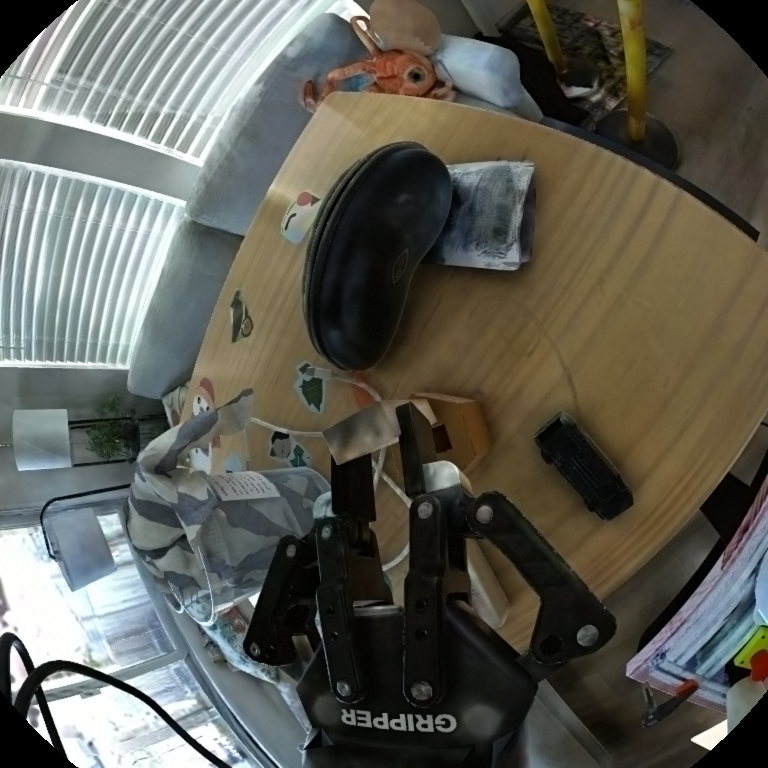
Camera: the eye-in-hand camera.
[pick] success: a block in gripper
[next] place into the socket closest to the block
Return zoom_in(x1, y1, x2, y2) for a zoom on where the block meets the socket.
zoom_in(280, 280, 570, 570)
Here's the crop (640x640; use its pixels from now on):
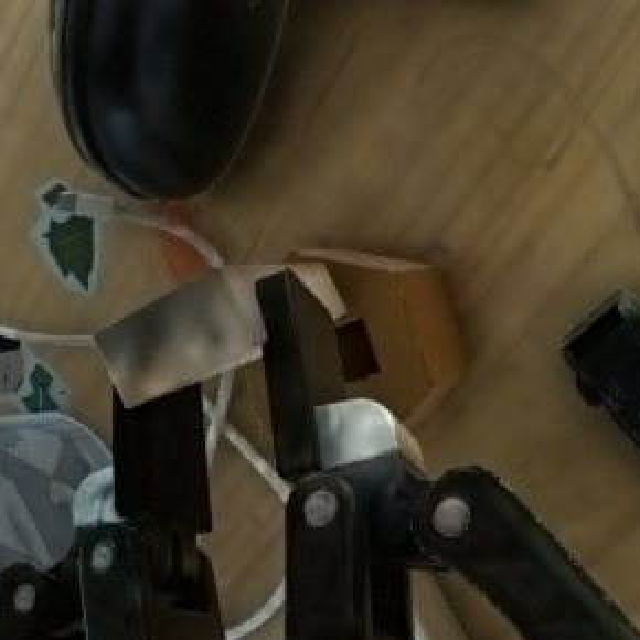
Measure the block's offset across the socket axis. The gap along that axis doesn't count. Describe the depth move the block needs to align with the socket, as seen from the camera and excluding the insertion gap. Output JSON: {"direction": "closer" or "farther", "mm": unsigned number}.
{"direction": "closer", "mm": 3}
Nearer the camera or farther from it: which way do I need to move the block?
Nearer the camera.
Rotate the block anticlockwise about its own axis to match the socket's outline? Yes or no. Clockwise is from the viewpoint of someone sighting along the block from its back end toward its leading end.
No
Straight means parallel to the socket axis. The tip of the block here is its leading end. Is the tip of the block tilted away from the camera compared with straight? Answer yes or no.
yes
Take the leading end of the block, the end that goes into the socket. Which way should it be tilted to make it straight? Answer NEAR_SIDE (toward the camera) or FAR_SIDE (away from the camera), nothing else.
NEAR_SIDE
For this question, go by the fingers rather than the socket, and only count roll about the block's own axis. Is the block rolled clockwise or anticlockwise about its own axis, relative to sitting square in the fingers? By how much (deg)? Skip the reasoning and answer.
8° anticlockwise
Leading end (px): (292, 310)
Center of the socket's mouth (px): (325, 359)
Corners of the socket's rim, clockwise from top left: (273, 345), (361, 314), (381, 374), (290, 402)
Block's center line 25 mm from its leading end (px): (262, 317)
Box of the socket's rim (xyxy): [273, 314, 381, 402]
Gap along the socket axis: 0.6 cm
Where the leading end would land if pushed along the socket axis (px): (303, 308)
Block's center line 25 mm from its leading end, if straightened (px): (238, 319)
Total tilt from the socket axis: 14°
